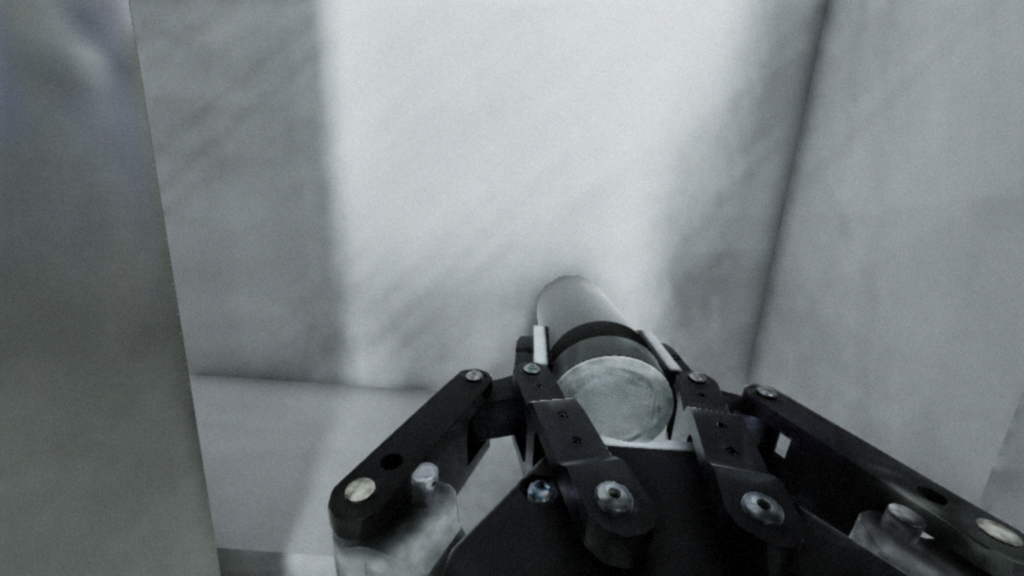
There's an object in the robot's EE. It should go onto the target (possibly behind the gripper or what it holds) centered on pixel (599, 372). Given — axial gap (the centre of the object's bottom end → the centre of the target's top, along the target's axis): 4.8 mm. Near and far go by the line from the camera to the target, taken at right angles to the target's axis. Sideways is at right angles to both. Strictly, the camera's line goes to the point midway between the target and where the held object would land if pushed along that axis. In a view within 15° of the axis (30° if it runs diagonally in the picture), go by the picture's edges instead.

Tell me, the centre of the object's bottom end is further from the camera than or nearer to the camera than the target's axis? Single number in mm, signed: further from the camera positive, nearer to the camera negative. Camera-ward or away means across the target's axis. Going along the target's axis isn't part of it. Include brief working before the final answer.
Leading end at [603, 384], target at [599, 372]
Gap along the axis ≈ 4.8 mm
Pushed straight on, it lands at [600, 378]
Its miss has a component of 5.8 px further from the camera
Scale that way ≈ 2.47 px/mm
Offset = 5.8 / 2.47 = 2.3 mm
=> 2.3
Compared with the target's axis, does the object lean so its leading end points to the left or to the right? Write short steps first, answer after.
Leading end at [603, 384]
10 mm back along its center line: [608, 403]
If it were straight, that would be at [609, 398]
The difference has a component of 3.0 px to the left
At about 3.0 px/mm, that's 3.0 / 3.0 = 1.0 mm
Its tail end leans asin(1.0 / 10) = 6° that way, so its leading end points to the right
=> Right
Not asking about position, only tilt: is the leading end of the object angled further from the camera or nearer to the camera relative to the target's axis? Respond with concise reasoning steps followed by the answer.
If it were straight, the object would be seen about 29° from end-on
It's seen about 39° from end-on
Its tail end leans 39 - 29 = 10° further from the camera, so its leading end points nearer to the camera
=> Nearer
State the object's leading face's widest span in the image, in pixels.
115
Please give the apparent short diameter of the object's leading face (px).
91
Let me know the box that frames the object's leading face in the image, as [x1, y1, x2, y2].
[546, 335, 661, 427]
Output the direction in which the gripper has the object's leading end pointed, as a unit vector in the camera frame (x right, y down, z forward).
[0.06, -0.40, 0.92]
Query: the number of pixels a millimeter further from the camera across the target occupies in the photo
2.5
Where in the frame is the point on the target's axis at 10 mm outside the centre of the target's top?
[604, 385]
